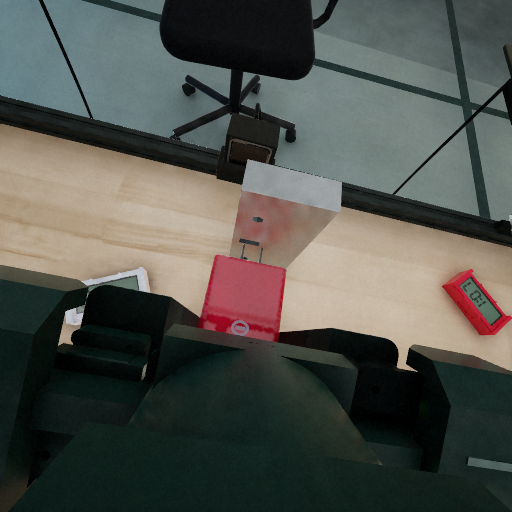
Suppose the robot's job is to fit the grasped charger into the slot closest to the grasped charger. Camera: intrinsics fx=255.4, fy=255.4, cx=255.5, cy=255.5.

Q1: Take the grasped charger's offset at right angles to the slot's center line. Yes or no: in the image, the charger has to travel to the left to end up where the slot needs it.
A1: Yes
